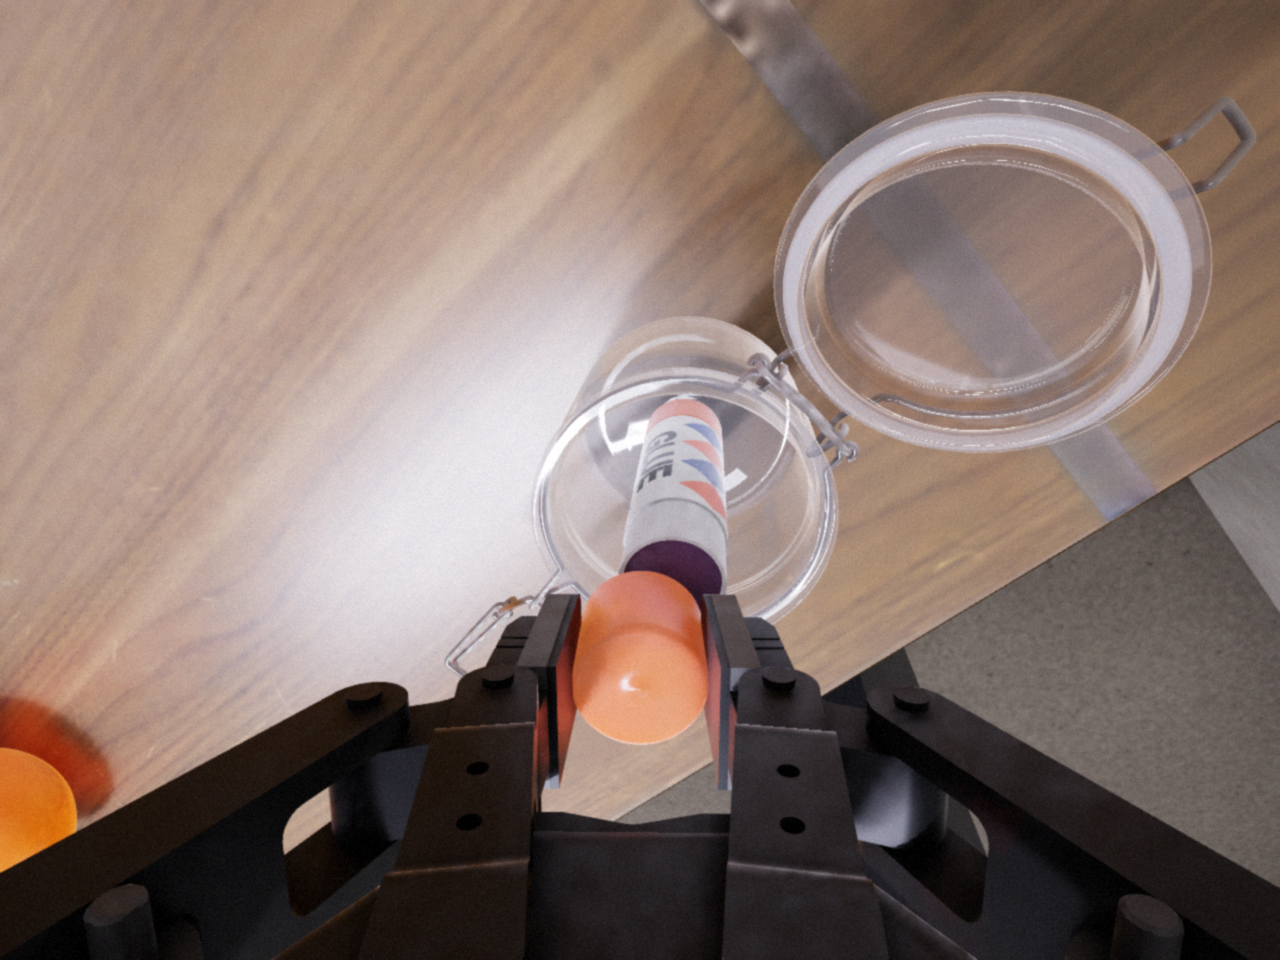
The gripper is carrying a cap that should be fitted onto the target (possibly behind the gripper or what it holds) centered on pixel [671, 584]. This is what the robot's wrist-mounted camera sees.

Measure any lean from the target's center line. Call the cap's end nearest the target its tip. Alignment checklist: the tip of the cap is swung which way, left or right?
left
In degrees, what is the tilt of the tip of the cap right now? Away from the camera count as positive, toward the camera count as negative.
+8°
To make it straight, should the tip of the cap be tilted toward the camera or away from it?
The tip should be tilted 8° toward the camera.
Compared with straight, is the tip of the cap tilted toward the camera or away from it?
The tip is tilted 8° away from the camera.
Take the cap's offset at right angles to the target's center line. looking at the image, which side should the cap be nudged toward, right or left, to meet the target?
right
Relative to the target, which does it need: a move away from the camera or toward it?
toward
